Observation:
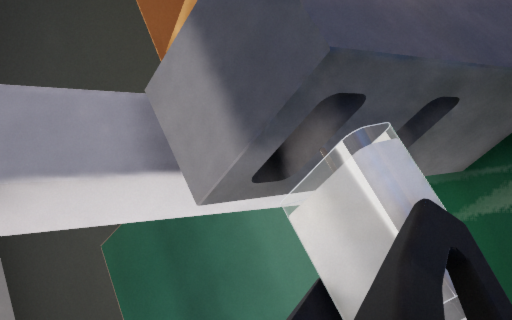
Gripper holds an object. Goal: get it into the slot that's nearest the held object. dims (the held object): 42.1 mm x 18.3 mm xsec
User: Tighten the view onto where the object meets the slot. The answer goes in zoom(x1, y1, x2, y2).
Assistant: zoom(180, 0, 470, 290)
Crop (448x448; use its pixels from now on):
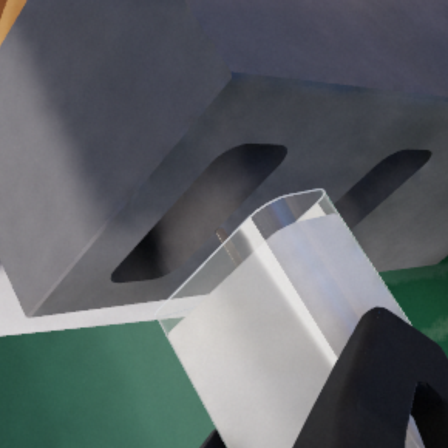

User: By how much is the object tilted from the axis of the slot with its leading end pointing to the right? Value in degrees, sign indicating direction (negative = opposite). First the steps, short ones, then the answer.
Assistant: Leading end at (218, 229)
30 mm back along its center line: (301, 368)
If it were straight, that would be at (299, 366)
The difference has a component of 0.7 px to the right
At about 5.71 px/mm, that's 0.7 / 5.71 = 0.1 mm
Its back end leans asin(0.1 / 30) = 0° that way
Answer: 0

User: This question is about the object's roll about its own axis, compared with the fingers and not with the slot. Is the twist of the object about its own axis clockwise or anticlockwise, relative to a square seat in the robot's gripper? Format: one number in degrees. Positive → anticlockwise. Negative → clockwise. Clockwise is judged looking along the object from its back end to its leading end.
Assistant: 7

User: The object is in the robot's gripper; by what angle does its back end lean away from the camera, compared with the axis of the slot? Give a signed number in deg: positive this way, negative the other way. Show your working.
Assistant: Leading end at (218, 229)
30 mm back along its center line: (301, 368)
If it were straight, that would be at (299, 366)
The difference has a component of 2.8 px further from the camera
At about 1.21 px/mm, that's 2.8 / 1.21 = 2.3 mm
Its back end leans asin(2.3 / 30) = 4° that way, so its leading end points nearer to the camera
Answer: 4

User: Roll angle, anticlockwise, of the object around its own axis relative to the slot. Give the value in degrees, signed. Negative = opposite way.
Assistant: 7

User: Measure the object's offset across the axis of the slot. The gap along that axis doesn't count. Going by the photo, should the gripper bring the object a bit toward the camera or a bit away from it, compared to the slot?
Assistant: A bit away from the camera, 1.2 mm.

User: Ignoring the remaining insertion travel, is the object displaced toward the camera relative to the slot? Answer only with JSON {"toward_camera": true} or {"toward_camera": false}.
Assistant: {"toward_camera": true}
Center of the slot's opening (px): (195, 218)
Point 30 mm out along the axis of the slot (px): (272, 351)
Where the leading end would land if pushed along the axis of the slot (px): (206, 208)
